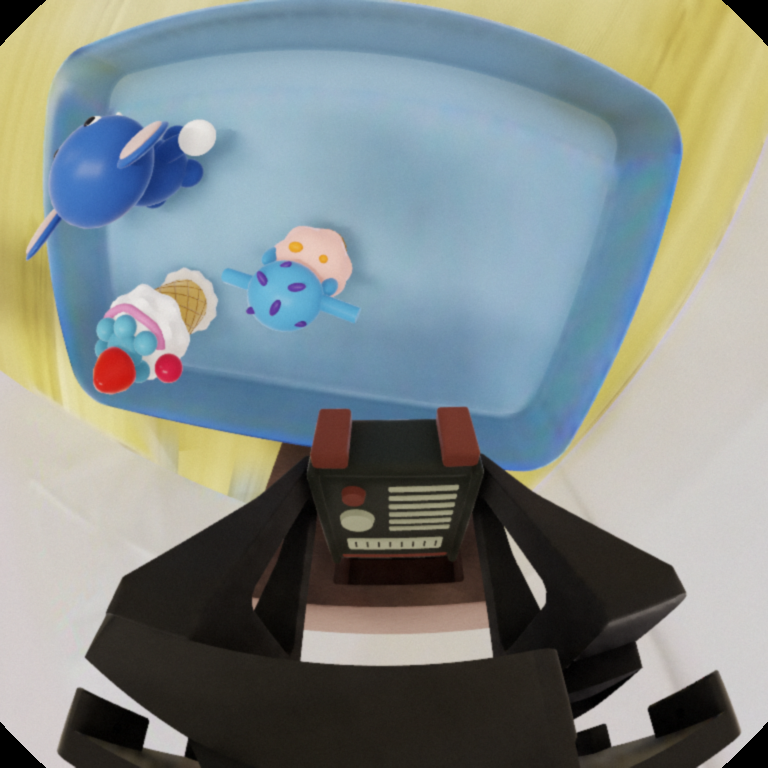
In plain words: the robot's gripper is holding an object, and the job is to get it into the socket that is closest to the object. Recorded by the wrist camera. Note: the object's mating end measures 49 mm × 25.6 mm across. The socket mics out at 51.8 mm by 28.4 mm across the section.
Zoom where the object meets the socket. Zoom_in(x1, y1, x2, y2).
zoom_in(260, 360, 570, 670)
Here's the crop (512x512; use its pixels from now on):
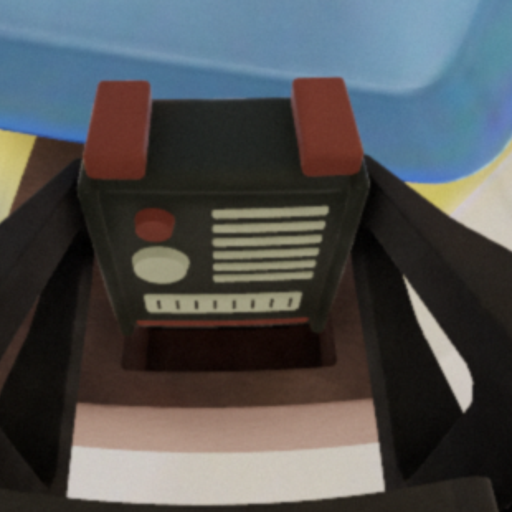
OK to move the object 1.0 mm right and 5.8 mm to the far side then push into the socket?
No. That move goes the wrong way. Tilt the object's rear end 3° left and 4° to the far side, pivoting on its leading end. Shift the object 1.0 mm right and 5.8 mm to the near side. Then guide it straight in.
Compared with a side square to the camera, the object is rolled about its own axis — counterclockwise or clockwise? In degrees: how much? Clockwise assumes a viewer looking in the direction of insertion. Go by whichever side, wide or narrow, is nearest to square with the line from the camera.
counterclockwise, 1°
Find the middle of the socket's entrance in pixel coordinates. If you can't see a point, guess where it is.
(228, 321)
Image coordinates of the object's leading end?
(221, 295)
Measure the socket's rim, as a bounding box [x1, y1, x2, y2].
[120, 271, 337, 370]
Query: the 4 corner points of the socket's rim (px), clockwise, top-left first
(132, 277), (325, 271), (337, 365), (120, 370)
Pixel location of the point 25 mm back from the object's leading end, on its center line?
(222, 241)
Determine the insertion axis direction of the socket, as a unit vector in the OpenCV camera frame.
[0.08, 0.84, 0.54]
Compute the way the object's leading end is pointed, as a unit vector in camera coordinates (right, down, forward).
[0.02, 0.80, 0.59]
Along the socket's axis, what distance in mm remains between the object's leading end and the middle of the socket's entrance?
4.0 mm
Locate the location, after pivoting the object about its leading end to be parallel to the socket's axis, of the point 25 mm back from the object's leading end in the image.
(215, 235)
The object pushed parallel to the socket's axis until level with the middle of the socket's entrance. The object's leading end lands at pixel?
(222, 303)
